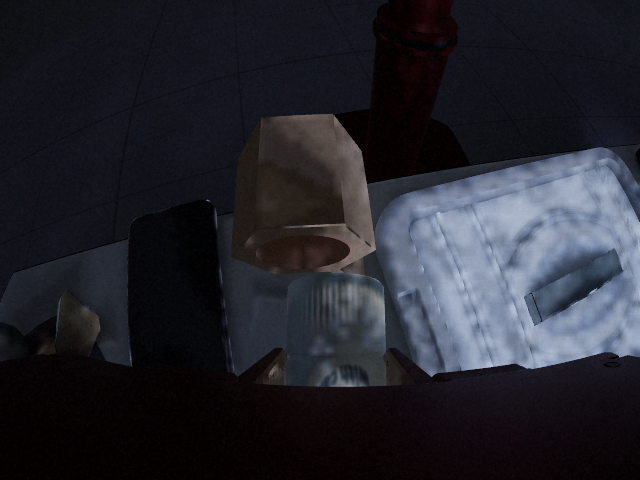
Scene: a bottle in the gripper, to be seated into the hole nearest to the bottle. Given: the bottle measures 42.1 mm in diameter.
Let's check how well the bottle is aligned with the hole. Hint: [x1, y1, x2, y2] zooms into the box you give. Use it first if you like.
[190, 110, 500, 420]
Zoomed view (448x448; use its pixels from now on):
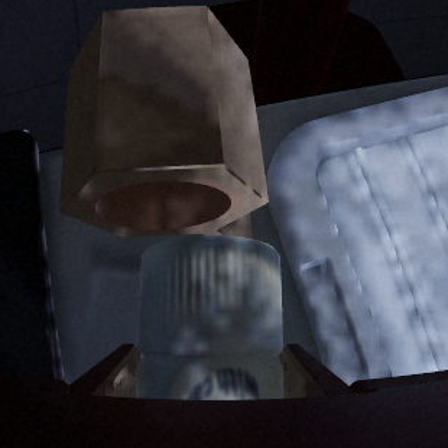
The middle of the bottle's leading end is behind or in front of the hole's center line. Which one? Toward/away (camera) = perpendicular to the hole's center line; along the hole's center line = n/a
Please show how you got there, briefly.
Leading end at [210, 253], hole at [163, 208]
Gap along the axis ≈ 17.9 mm
Pushed straight in, it lands at [206, 199]
Its miss has a component of 6.7 px toward the viewer
Scale that way ≈ 1.1 px/mm
Offset = 6.7 / 1.1 = 6.1 mm
So: In front
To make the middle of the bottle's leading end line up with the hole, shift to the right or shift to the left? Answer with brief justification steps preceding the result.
Leading end at [210, 253], hole at [163, 208]
Gap along the axis ≈ 17.9 mm
Pushed straight in, it lands at [206, 199]
Its miss has a component of 43.6 px to the right
Scale that way ≈ 3.07 px/mm
Offset = 43.6 / 3.07 = 14.2 mm
So: Left
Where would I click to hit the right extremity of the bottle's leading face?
[277, 253]
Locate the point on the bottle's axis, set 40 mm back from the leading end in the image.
[209, 385]
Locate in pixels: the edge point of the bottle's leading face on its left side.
[142, 252]
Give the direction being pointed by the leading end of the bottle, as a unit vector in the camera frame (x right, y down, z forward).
[0.01, -0.92, 0.39]
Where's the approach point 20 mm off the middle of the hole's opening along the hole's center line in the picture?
[165, 267]
